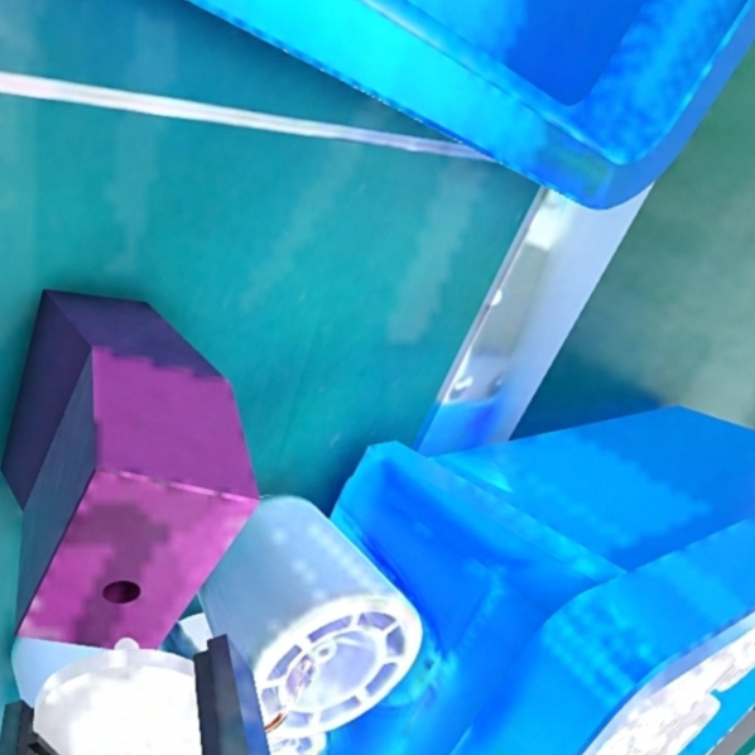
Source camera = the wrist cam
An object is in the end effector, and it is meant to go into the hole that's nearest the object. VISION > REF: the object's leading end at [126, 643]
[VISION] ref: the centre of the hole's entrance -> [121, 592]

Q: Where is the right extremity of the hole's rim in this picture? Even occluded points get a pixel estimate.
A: [140, 591]
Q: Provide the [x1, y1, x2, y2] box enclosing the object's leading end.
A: [114, 635, 138, 651]
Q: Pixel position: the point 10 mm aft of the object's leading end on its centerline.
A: [128, 692]
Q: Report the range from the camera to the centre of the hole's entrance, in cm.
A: 15.1 cm
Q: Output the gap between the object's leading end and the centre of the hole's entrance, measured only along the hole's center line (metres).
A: 0.0097 m
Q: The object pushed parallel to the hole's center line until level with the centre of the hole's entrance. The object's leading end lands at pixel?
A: [123, 597]
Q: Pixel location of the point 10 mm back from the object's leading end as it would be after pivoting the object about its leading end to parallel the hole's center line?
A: [129, 695]
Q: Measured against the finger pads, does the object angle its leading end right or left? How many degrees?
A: Left, 1 degree
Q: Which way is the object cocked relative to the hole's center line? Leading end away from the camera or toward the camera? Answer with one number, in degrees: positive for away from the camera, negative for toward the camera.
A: +6
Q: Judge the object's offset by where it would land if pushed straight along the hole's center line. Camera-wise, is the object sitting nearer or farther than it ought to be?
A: farther
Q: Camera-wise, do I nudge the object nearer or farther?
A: nearer
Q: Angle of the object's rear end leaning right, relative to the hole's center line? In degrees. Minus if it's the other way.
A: -1
